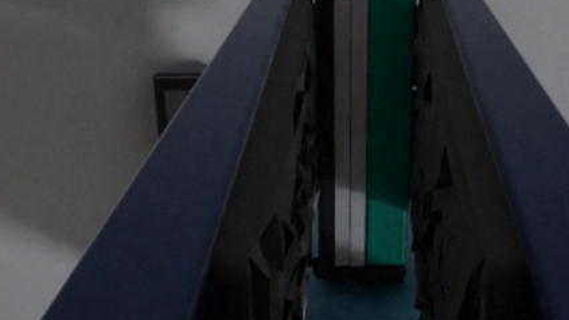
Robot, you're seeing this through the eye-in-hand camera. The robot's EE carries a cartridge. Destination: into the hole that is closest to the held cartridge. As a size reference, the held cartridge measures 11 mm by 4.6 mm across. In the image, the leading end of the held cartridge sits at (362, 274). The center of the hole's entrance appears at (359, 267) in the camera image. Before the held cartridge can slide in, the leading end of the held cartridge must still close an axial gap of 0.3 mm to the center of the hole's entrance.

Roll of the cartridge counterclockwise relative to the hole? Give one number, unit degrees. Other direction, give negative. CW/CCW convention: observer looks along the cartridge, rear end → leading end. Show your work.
Across its leading end, its midline runs from (318, 273) to (405, 275)
Matched to the hole, that would run from (318, 274) to (405, 274)
So it's rolled about 2° clockwise
=> -2

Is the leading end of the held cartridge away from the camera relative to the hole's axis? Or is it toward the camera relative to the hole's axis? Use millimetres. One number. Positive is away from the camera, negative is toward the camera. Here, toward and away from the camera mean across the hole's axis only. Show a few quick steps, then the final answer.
Leading end at (362, 274), hole at (359, 267)
Gap along the axis ≈ 0.3 mm
Pushed straight in, it lands at (362, 276)
Its miss has a component of 8.9 px toward the camera
Scale that way ≈ 3.88 px/mm
Offset = 8.9 / 3.88 = 2.3 mm
=> -2.3
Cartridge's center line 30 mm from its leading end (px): (364, 42)
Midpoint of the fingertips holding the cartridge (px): (364, 98)
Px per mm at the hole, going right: 7.7
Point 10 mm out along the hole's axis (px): (360, 197)
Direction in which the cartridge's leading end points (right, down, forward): [0.02, 0.92, 0.38]
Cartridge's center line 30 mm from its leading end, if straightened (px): (367, 40)
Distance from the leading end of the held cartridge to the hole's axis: 2.3 mm
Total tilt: 2 degrees
